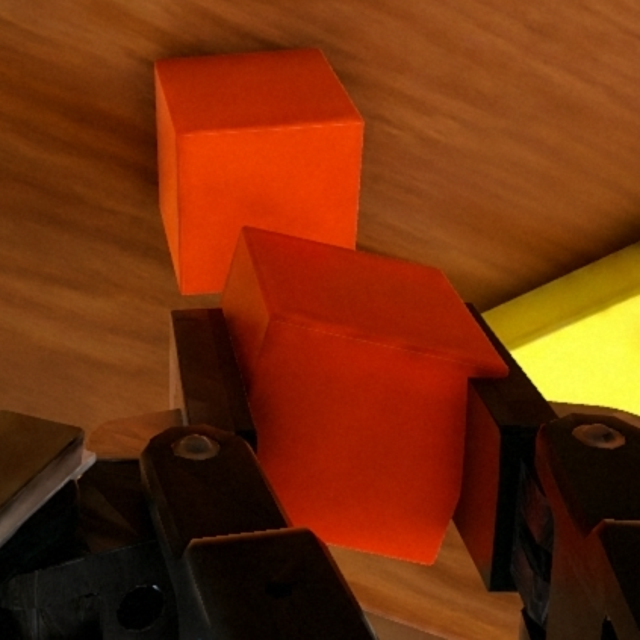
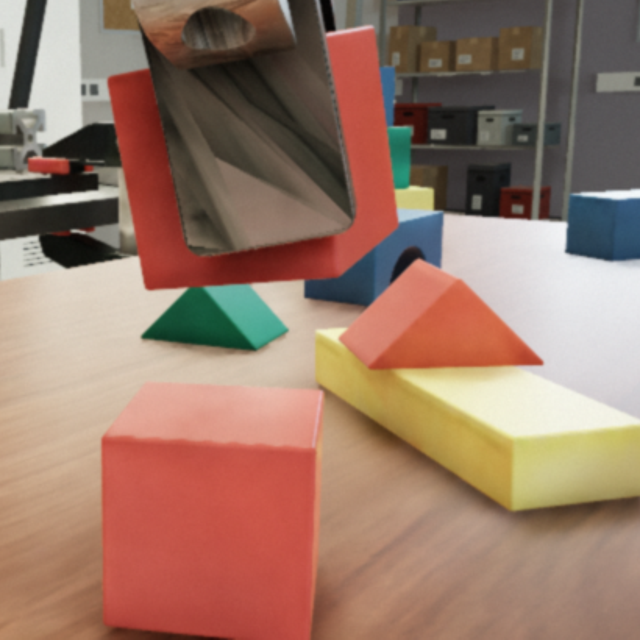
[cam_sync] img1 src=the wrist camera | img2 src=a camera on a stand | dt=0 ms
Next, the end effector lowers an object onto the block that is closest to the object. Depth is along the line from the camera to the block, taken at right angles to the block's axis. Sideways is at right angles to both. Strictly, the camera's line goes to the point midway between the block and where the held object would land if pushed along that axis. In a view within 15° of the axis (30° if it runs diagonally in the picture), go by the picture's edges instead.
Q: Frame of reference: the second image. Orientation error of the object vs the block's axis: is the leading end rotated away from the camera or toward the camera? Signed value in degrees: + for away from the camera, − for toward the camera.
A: +2
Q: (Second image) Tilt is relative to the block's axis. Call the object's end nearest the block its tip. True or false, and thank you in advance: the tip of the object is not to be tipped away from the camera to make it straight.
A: True
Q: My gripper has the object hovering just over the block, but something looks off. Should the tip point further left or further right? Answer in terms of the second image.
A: Further left.
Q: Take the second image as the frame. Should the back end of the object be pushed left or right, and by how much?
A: Right, 10°
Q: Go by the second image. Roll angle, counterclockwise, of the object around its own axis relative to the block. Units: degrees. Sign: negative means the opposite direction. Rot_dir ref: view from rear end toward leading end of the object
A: -17
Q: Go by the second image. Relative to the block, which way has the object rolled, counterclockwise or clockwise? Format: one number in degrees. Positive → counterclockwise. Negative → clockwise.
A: -17
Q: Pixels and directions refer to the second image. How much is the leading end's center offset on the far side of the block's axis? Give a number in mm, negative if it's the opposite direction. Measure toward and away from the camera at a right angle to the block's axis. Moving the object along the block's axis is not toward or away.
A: +1
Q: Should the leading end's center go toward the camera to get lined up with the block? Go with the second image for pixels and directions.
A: Yes
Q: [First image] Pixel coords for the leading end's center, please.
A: (313, 335)
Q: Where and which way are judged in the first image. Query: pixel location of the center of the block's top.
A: (269, 211)
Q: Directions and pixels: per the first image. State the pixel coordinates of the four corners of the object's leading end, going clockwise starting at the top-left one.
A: (241, 222), (443, 267), (380, 441), (188, 400)
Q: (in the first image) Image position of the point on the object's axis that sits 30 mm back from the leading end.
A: (355, 445)
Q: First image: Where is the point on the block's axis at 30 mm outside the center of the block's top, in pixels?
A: (311, 319)
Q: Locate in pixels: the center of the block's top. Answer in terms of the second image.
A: (219, 410)
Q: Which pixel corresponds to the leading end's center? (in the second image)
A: (276, 259)
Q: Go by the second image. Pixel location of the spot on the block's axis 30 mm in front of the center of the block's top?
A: (219, 211)
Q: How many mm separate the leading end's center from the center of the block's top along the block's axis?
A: 23 mm
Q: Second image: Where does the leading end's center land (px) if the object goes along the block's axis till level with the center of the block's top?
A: (274, 409)
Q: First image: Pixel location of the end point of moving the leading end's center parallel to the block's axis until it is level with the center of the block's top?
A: (281, 253)
